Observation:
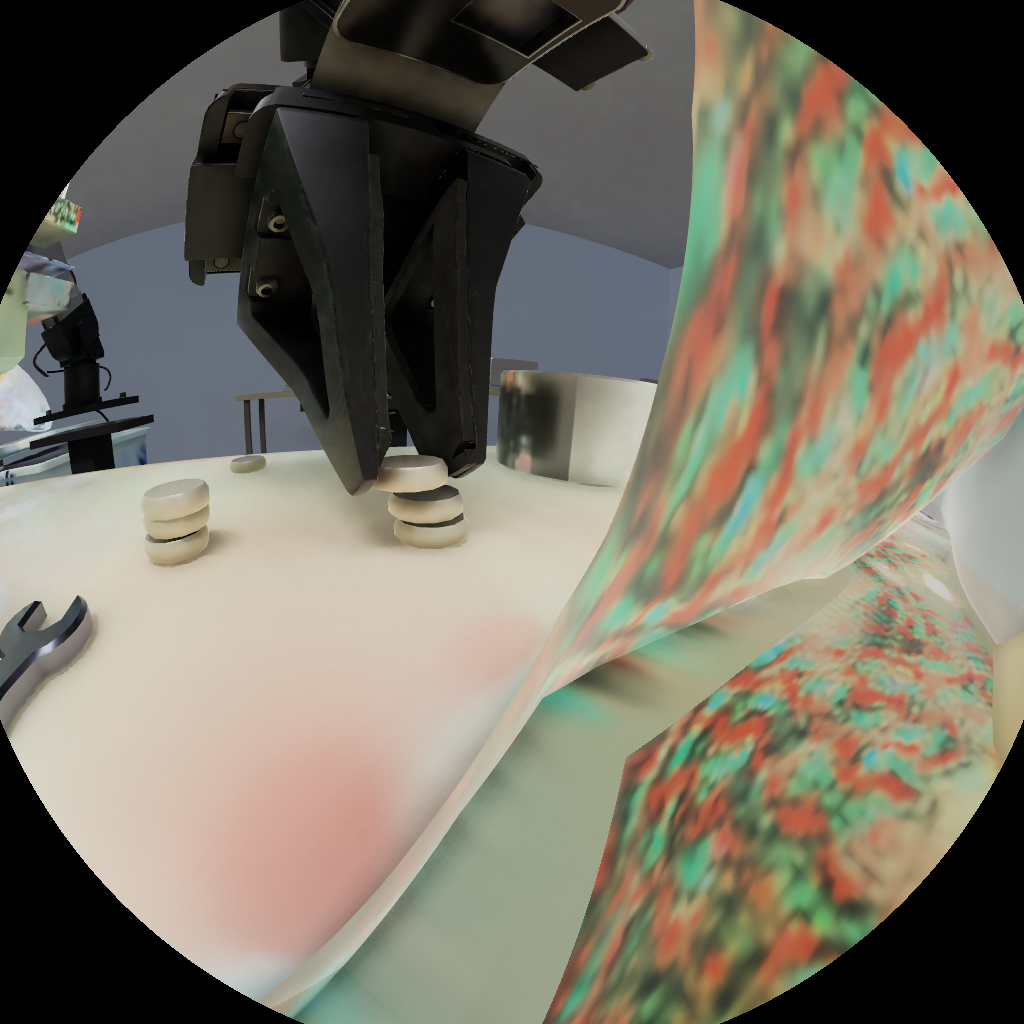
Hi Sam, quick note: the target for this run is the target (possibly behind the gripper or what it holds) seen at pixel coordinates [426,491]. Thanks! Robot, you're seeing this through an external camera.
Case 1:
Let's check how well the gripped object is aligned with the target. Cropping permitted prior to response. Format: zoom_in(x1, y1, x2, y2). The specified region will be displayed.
zoom_in(330, 400, 500, 570)
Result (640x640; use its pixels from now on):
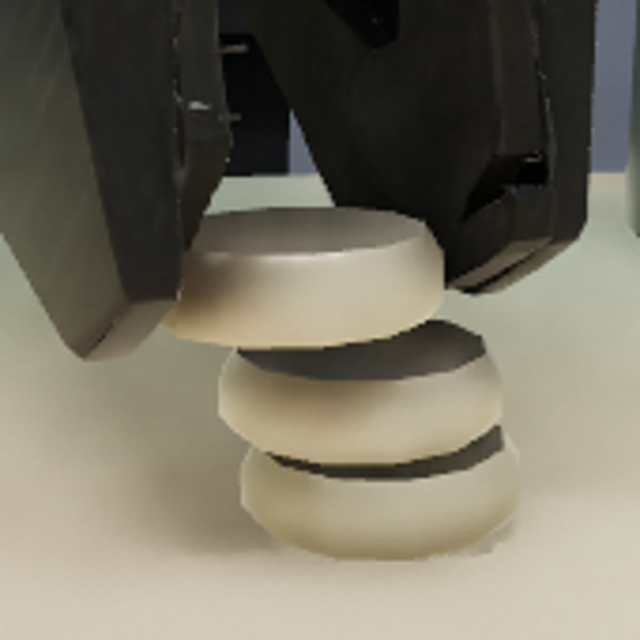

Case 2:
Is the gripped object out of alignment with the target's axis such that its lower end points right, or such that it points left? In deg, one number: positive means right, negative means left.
1

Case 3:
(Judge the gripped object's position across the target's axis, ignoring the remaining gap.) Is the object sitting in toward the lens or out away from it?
in

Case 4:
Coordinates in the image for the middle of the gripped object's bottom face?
[293, 312]

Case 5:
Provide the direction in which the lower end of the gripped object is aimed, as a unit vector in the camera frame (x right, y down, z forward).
[-0.05, 0.95, 0.30]

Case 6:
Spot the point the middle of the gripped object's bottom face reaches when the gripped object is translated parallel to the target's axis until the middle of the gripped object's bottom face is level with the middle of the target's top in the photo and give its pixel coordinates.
[294, 365]
